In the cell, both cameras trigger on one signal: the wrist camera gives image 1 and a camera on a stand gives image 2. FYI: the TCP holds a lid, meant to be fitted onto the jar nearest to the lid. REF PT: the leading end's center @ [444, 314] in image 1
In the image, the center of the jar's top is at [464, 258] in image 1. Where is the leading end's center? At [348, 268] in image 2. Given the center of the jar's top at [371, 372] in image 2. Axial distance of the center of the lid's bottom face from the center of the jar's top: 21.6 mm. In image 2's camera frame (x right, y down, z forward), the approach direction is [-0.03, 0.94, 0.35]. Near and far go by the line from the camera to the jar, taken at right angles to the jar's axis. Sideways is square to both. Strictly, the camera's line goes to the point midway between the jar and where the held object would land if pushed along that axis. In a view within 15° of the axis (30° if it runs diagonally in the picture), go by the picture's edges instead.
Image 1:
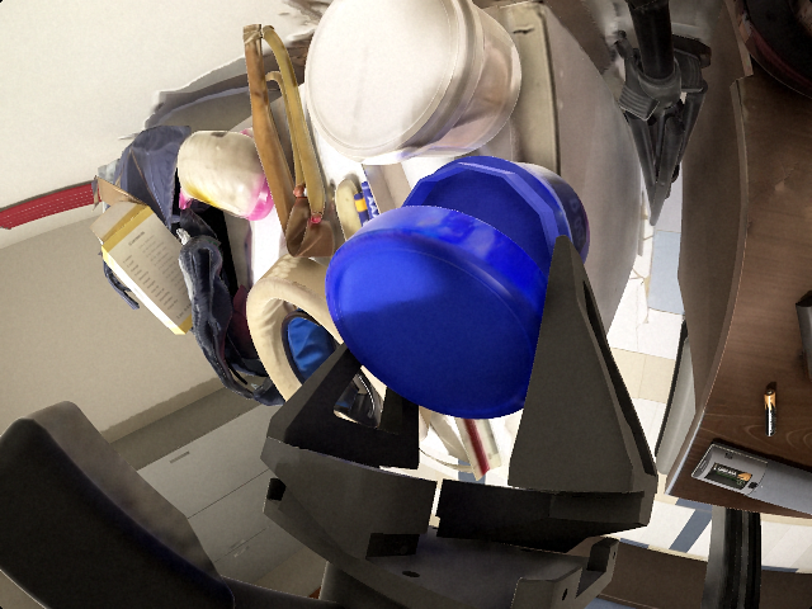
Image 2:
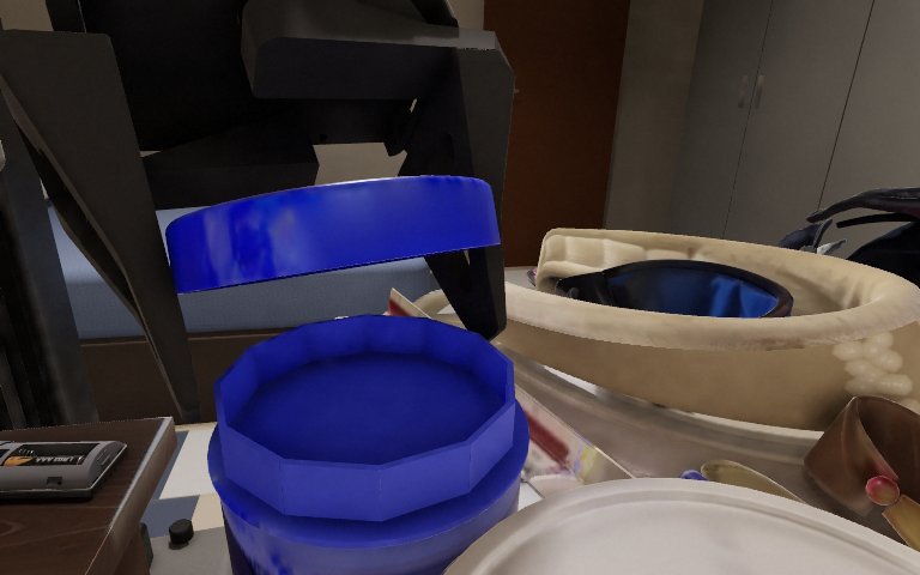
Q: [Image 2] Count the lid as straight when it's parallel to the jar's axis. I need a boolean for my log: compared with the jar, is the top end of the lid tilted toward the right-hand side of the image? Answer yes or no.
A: no

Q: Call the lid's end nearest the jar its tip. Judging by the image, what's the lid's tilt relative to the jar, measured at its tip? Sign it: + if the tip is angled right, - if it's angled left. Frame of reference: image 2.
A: 7°

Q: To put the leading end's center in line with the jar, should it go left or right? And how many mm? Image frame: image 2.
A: Right, 4 mm

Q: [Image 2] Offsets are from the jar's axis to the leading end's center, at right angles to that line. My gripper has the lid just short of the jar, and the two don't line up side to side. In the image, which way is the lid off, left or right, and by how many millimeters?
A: Left, 4 mm

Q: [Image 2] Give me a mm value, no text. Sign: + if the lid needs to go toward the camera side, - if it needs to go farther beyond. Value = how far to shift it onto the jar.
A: 13

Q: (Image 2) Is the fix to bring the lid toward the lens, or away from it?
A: Toward the lens, 13 mm.

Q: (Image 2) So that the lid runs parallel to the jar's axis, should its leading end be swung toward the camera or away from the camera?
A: Away

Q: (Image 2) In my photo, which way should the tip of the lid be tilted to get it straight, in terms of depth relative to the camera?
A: Away from the camera
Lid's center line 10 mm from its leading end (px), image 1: [431, 334]
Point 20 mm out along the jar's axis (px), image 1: [433, 272]
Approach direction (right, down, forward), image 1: [0.63, -0.32, 0.71]
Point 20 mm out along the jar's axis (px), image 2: [369, 293]
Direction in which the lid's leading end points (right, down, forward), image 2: [0.15, 0.99, 0.06]
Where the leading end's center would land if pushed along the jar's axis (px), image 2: [352, 348]
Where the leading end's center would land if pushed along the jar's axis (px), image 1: [475, 294]
